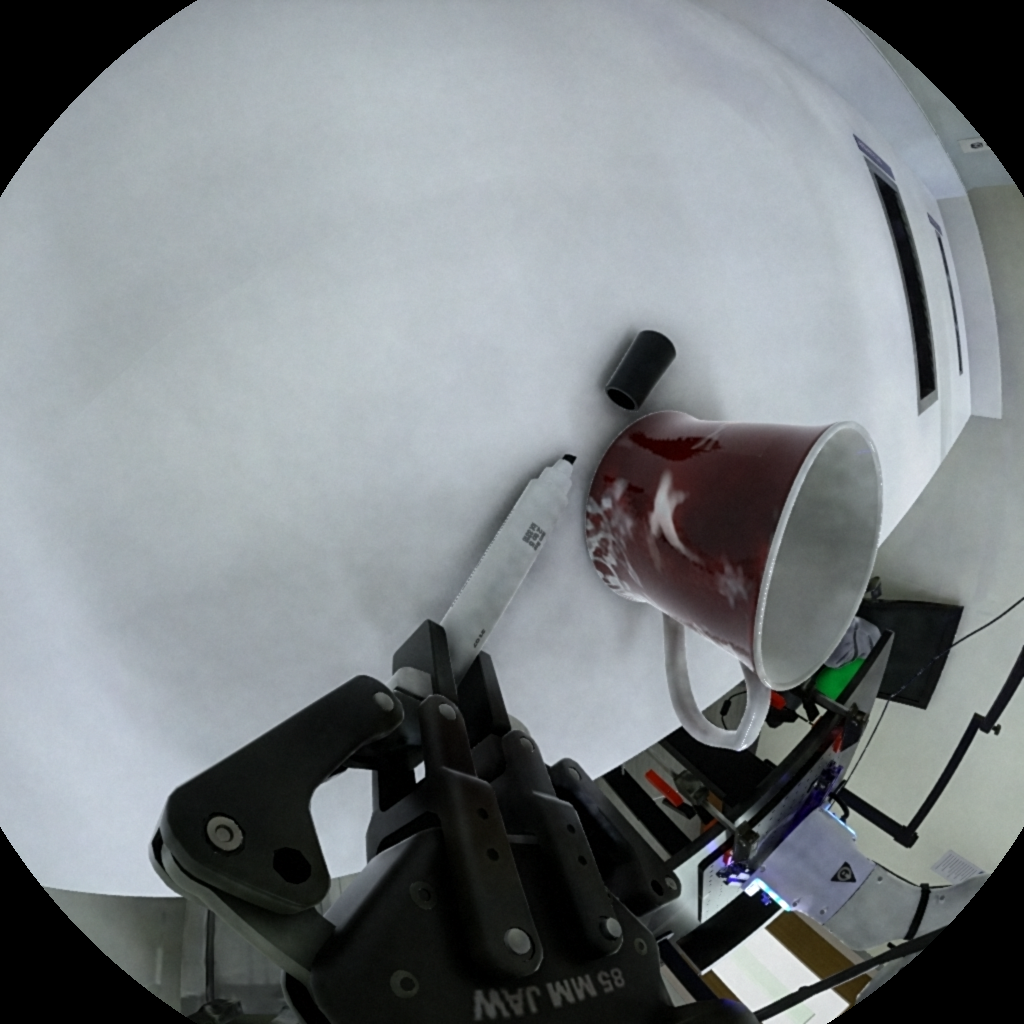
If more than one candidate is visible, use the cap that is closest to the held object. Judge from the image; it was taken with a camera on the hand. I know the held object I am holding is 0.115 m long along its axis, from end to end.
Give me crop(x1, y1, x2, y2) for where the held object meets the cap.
crop(520, 340, 700, 520)
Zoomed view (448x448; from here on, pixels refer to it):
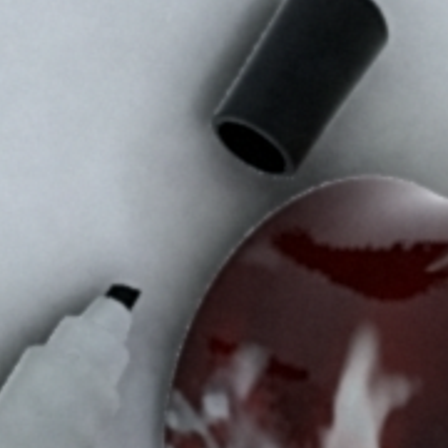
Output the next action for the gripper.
Swing the held object's back end 4° to the left and 15° away from the viewer, pivoting on its leading end. Move the held object 3.5 mm to the right and 4.4 mm toward the viewer. Then slide it straight in.
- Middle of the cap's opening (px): (252, 147)
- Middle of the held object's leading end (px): (131, 285)
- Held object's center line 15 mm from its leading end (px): (88, 358)
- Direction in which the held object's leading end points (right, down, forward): [0.51, -0.80, 0.31]
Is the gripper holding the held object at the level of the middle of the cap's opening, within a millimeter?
No
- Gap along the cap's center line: 30.1 mm
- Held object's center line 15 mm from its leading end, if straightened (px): (79, 360)
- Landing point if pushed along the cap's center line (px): (229, 143)
